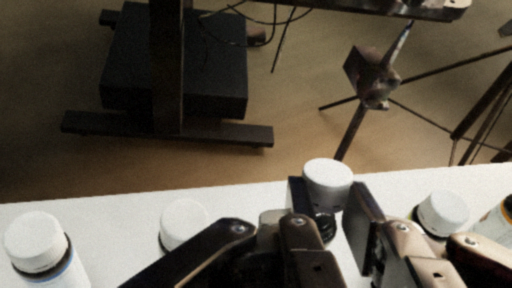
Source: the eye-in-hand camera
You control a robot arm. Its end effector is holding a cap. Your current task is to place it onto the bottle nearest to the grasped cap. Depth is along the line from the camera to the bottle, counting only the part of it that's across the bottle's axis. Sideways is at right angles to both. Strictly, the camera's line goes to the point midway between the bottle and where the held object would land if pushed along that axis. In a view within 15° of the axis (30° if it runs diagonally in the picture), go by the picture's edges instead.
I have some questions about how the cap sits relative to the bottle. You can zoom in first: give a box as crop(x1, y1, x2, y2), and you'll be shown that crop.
crop(250, 150, 370, 270)
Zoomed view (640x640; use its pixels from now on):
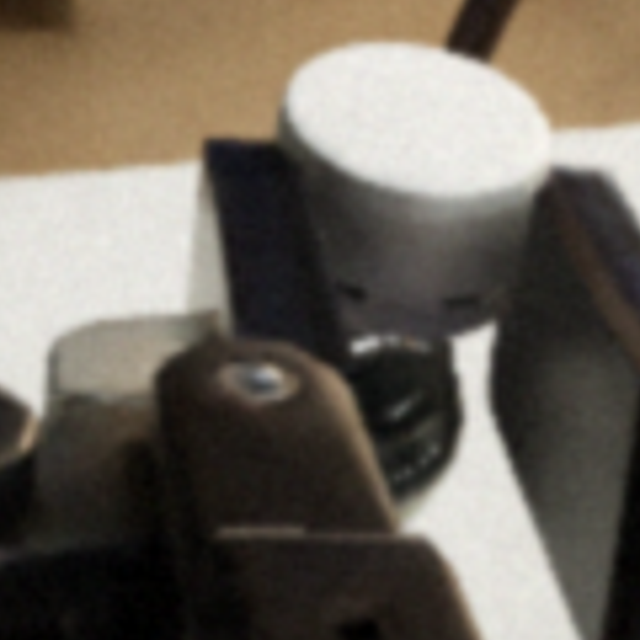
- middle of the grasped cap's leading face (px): (389, 254)
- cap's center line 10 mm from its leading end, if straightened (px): (426, 186)

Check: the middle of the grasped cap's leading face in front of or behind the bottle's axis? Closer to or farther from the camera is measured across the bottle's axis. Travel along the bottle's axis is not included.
in front

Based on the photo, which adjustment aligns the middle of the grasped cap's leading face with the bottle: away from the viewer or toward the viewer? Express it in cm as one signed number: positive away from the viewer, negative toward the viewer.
0.76
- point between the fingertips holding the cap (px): (389, 267)
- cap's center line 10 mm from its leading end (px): (409, 153)
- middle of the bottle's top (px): (369, 346)

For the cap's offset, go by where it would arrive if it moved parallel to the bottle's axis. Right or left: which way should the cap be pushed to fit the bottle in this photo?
It should be pushed to the right.

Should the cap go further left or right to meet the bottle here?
right
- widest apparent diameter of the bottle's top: 181 px
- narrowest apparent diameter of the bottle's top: 147 px

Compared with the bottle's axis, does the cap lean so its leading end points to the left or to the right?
right

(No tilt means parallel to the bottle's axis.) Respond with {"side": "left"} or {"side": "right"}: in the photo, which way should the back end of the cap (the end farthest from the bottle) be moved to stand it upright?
{"side": "right"}

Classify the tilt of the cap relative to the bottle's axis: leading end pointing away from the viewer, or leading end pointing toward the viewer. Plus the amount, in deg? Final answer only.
toward, 15°
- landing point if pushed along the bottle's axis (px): (311, 395)
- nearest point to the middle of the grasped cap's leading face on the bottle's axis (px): (451, 203)
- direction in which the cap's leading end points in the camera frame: [-0.07, 0.85, 0.52]
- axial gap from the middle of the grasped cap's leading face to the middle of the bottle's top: 2.42 cm
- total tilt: 20°
